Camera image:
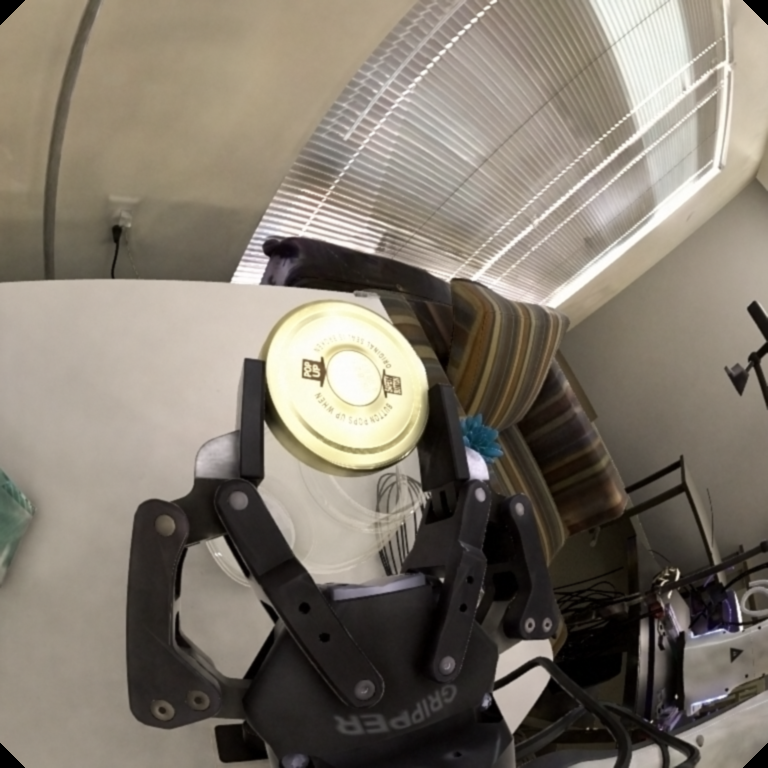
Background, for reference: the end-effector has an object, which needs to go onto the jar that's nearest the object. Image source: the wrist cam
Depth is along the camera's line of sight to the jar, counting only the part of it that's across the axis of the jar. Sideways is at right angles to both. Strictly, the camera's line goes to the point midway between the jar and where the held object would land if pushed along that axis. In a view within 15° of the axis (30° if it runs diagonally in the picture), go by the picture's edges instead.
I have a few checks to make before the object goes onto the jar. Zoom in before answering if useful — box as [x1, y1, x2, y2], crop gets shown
[100, 160, 510, 570]
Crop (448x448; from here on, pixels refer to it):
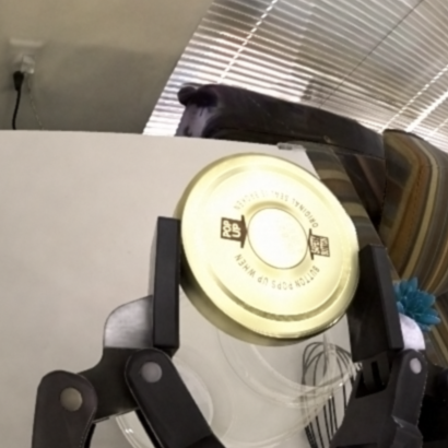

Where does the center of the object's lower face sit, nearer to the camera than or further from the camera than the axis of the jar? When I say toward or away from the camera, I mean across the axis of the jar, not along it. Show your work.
Leading end at (266, 248), jar at (305, 318)
Gap along the axis ≈ 13.5 mm
Pushed straight on, it lands at (247, 267)
Its miss has a component of 13.7 px nearer to the camera
Scale that way ≈ 2.0 px/mm
Offset = 13.7 / 2.0 = 6.8 mm
Final answer: nearer

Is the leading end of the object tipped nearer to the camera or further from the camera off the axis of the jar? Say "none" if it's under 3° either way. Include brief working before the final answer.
Leading end at (266, 248)
10 mm back along its center line: (279, 236)
If it were straight, that would be at (282, 233)
The difference has a component of 4.3 px nearer to the camera
At about 2.08 px/mm, that's 4.3 / 2.08 = 2.1 mm
Its back end leans asin(2.1 / 10) = 12° that way, so its leading end points further from the camera
Final answer: further

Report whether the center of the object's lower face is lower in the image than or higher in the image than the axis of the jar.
higher
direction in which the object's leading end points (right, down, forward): [-0.50, 0.39, 0.77]
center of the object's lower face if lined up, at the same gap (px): (328, 303)
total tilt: 12°
